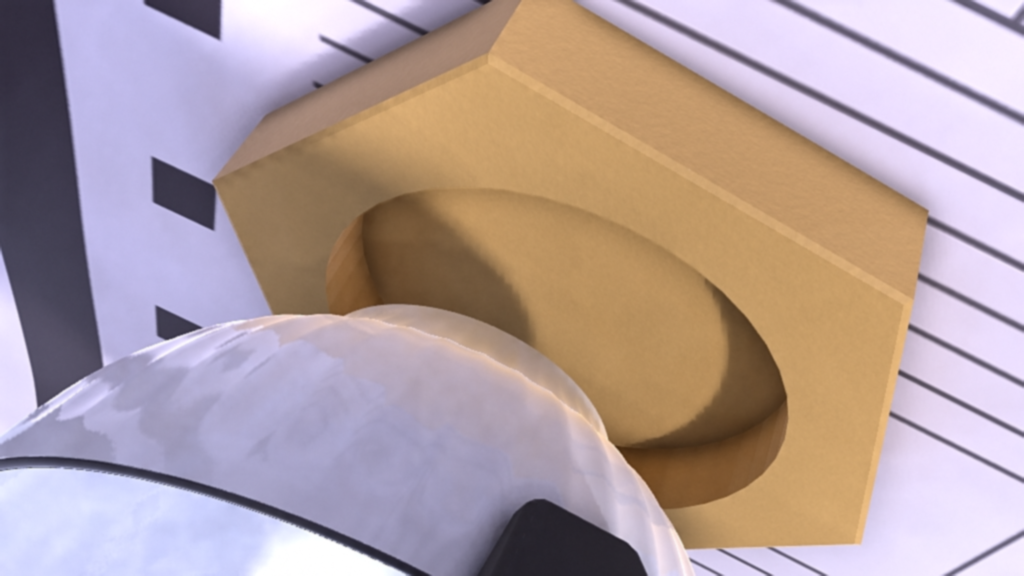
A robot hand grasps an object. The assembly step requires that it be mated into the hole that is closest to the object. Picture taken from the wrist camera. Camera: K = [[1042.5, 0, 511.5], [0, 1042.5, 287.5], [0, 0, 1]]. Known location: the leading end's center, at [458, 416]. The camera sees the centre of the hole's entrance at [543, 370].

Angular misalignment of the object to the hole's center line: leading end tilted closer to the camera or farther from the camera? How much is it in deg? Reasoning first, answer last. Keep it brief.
If it were straight, the object would be seen about 60° from end-on
It's seen about 57° from end-on
Its tail end leans 60 - 57 = 3° closer to the camera, so its leading end points farther from the camera
Answer: 3° farther
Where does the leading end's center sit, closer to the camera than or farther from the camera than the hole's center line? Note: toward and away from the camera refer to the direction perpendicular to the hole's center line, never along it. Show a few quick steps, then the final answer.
Leading end at [458, 416], hole at [543, 370]
Gap along the axis ≈ 11.3 mm
Pushed straight in, it lands at [482, 366]
Its miss has a component of 22.6 px farther from the camera
Scale that way ≈ 3.12 px/mm
Offset = 22.6 / 3.12 = 7.2 mm
Answer: Farther
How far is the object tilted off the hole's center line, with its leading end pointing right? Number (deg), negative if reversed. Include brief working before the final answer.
Leading end at [458, 416]
20 mm back along its center line: [413, 512]
If it were straight, that would be at [410, 514]
The difference has a component of 1.7 px right
At about 6.23 px/mm, that's 1.7 / 6.23 = 0.3 mm
Its tail end leans asin(0.3 / 20) = 1° that way, so its leading end points left
Answer: -1
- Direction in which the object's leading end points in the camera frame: [0.33, -0.69, 0.65]
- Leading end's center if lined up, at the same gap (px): [520, 421]
